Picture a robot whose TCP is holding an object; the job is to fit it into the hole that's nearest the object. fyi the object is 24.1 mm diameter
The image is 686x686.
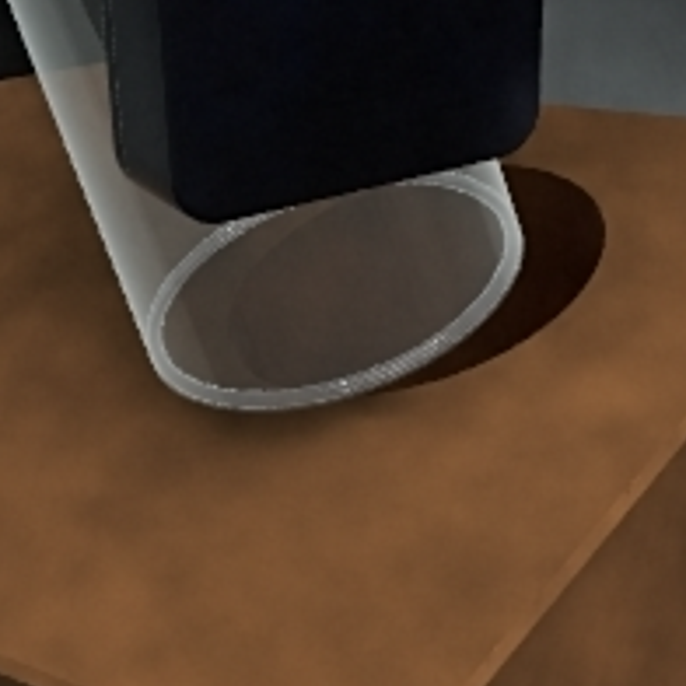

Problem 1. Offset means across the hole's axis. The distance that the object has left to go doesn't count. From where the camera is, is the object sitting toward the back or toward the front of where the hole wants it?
front
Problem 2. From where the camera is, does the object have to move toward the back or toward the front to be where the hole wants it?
back
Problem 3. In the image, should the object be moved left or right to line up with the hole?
Right
